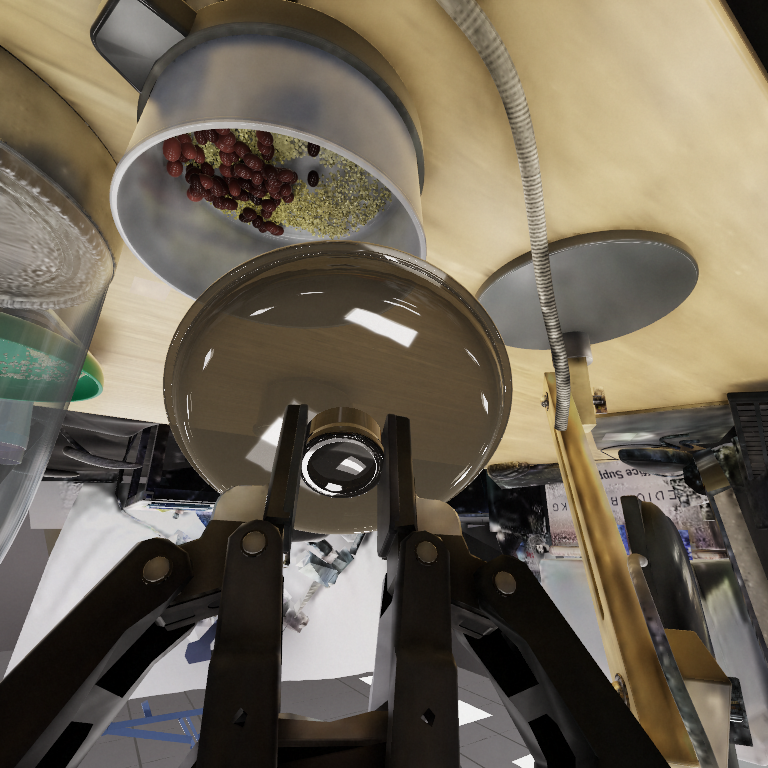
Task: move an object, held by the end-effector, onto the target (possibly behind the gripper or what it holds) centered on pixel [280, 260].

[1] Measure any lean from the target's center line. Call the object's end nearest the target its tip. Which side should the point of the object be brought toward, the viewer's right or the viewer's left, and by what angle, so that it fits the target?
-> The viewer's left, 3°
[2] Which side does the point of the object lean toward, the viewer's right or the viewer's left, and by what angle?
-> The viewer's right, 3°
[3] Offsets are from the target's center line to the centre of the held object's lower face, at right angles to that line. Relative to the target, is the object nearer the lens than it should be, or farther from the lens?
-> Nearer
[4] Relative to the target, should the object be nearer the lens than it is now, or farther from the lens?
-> Farther
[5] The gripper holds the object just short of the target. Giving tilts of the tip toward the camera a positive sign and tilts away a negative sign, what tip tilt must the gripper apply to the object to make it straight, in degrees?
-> +39°
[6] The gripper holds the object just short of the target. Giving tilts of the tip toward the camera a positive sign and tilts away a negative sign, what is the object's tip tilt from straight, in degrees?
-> -39°
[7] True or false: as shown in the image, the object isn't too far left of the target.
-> True
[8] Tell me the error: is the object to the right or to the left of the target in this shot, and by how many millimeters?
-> To the right, 29.4 millimeters
